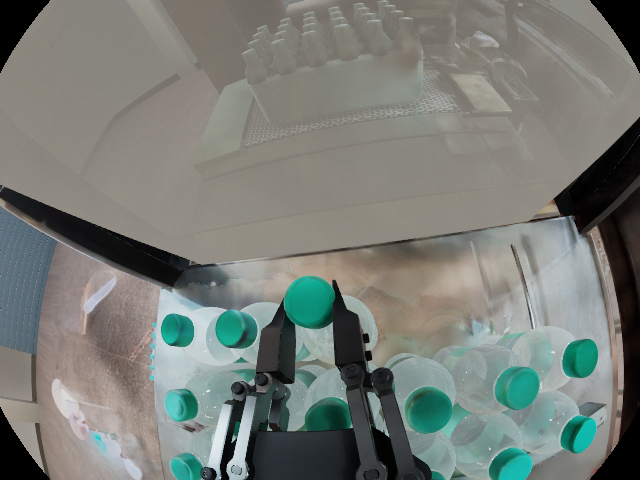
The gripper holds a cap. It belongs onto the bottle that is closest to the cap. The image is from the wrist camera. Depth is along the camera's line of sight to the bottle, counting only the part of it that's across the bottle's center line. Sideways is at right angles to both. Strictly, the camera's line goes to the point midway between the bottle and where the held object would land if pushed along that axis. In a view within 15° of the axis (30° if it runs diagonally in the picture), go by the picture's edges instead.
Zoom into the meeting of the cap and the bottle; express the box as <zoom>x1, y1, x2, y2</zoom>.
<zoom>270, 240, 390, 360</zoom>
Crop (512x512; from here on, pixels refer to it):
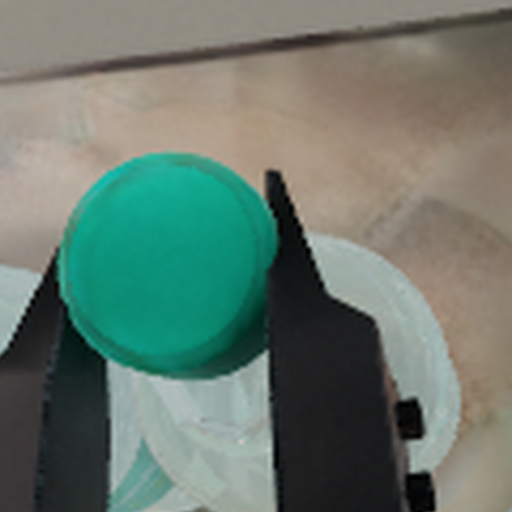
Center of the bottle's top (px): (222, 358)
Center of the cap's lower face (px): (194, 277)
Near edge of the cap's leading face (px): (287, 321)
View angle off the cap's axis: 17 degrees
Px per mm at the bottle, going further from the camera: 6.1
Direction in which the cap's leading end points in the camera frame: [0.24, 0.39, 0.89]

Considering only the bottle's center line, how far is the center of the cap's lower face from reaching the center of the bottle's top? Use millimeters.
Hard to tell from nearly end-on: probably 12 to 30 mm. A side view would help.
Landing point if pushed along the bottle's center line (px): (219, 292)

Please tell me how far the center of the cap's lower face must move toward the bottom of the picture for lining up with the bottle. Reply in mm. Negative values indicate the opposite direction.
9.3

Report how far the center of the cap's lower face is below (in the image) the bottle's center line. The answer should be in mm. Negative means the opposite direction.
-9.3

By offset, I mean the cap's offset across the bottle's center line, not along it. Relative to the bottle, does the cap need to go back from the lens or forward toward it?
Forward toward the lens, 5.2 mm.

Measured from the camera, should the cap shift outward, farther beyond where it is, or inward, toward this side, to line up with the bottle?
Inward
